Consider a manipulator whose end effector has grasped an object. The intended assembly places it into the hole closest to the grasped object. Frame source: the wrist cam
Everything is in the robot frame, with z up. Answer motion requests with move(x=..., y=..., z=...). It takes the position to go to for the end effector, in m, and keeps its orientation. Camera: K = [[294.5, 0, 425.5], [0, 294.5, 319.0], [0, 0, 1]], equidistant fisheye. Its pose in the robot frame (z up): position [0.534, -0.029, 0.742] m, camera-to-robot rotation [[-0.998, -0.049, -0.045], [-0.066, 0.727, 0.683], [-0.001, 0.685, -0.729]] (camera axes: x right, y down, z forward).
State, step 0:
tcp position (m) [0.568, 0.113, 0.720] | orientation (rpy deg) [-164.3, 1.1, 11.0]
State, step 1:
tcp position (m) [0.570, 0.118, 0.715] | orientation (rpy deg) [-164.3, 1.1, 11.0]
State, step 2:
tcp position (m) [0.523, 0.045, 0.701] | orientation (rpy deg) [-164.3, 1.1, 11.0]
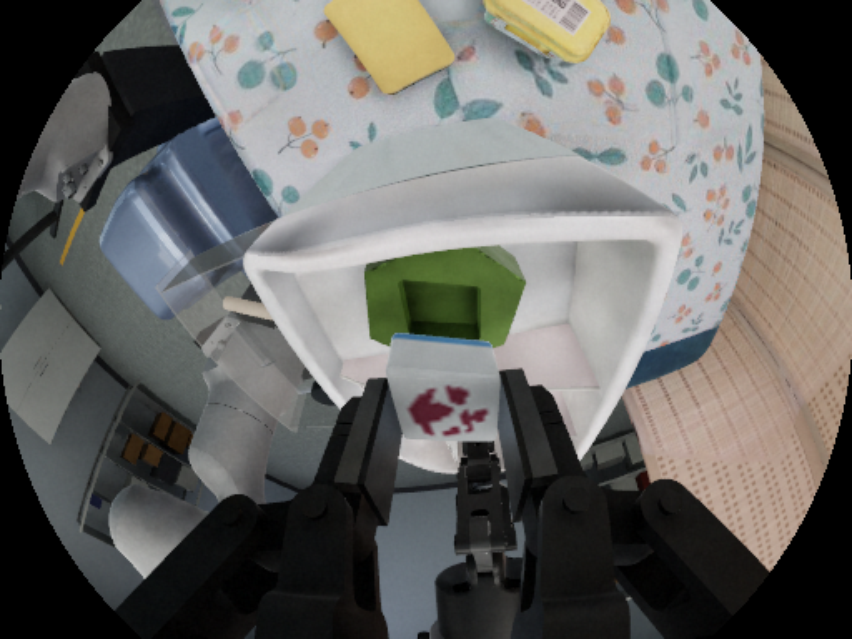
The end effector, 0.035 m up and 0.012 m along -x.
move(x=0.511, y=0.045, z=0.736)
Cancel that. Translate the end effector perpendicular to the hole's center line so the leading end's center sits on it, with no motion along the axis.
move(x=0.522, y=0.048, z=0.701)
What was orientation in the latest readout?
[-164.3, 1.1, 11.0]
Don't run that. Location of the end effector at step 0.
[0.568, 0.113, 0.720]
